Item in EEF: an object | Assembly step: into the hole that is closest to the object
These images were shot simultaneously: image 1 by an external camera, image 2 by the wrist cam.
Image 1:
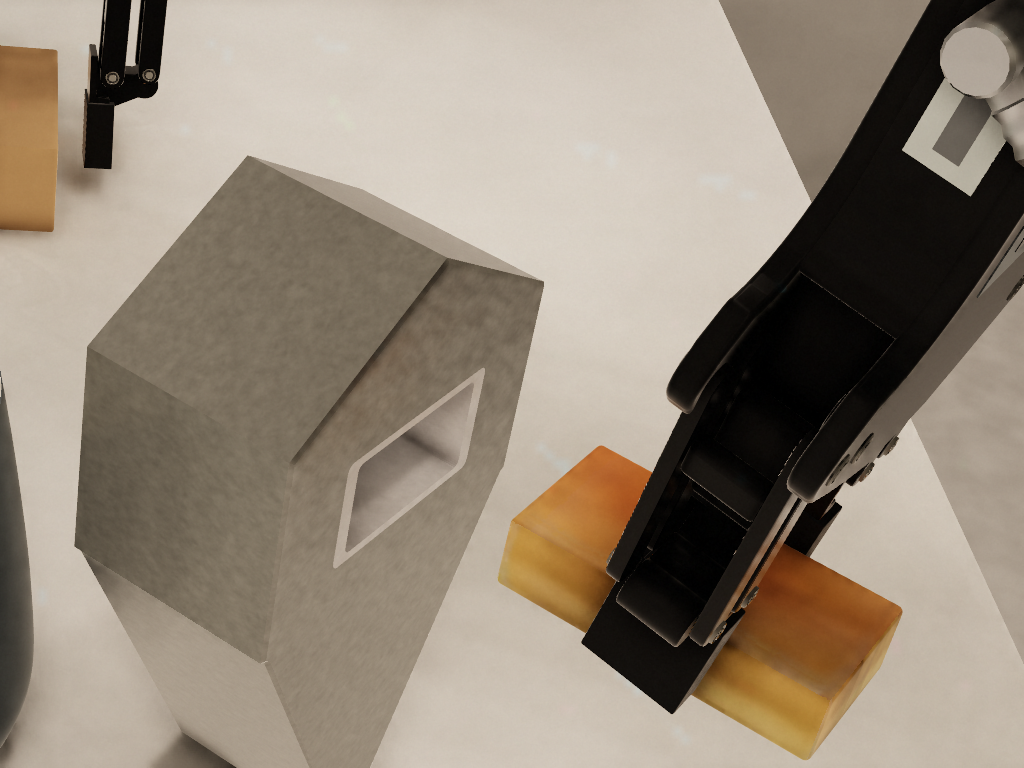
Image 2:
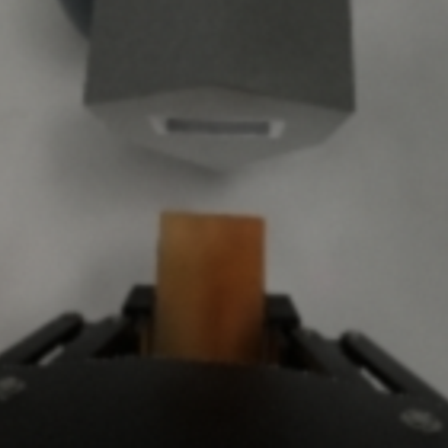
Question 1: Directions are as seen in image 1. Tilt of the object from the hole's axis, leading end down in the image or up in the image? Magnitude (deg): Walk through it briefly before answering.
Leading end at (547, 510)
50 mm back along its center line: (806, 655)
If it were straight, that would be at (807, 654)
The difference has a component of 1.1 px down in the image
At about 6.24 px/mm, that's 1.1 / 6.24 = 0.2 mm
Its rear end leans asin(0.2 / 50) = 0° that way
Final answer: 0 deg
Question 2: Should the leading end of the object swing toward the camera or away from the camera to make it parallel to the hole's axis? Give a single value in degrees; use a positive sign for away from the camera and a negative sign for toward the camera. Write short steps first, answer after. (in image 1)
If it were straight, the object would be seen about 72° from end-on
It's seen about 72° from end-on
Its rear end leans 72 - 72 = 0°
Final answer: 0
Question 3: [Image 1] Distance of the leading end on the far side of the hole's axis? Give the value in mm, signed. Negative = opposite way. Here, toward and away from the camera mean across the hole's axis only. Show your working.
Image 1: leading end at (547, 510), hole at (411, 465)
Image 2: leading end at (212, 214), hole at (216, 127)
Let g be the gap along the axis, d the offset away from image 1's camera, and s the offset downward in image 1
s ≈ -4.8 mm
In image 1 it looks 23.9 mm out along the axis: 0.93 g + 0.38 d = 23.9
In image 2 it looks -0.3 mm across the axis (right is positive): 0.77 d - 0.64 s = -0.3
Solving: g = 27.5 mm, d = -4.4 mm
Final answer: -4.4
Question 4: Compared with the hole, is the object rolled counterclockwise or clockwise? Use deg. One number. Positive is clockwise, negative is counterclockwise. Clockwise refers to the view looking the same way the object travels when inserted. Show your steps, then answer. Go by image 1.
Across its leading end, its midline runs from (539, 541) to (556, 478)
Matched to the hole, that would run from (540, 541) to (556, 478)
So it's rolled about 0°
Final answer: 0
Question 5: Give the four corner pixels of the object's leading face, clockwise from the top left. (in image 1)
(509, 518), (600, 440), (583, 503), (493, 583)
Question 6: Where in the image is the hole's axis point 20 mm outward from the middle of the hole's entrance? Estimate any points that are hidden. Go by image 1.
(504, 518)
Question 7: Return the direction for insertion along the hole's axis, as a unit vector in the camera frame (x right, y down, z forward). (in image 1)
[-0.82, -0.44, 0.36]
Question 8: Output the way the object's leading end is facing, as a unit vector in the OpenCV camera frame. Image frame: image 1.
[-0.82, -0.44, 0.35]
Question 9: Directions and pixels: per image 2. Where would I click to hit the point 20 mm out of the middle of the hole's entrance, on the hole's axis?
(214, 190)
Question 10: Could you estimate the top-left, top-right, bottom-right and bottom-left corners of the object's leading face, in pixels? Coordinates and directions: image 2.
(159, 211), (265, 216), (261, 218), (165, 213)
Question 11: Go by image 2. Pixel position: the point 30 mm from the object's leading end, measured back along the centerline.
(208, 326)
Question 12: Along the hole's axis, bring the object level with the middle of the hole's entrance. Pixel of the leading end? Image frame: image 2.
(215, 122)
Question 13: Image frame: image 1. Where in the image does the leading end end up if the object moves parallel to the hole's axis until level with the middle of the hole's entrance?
(416, 437)
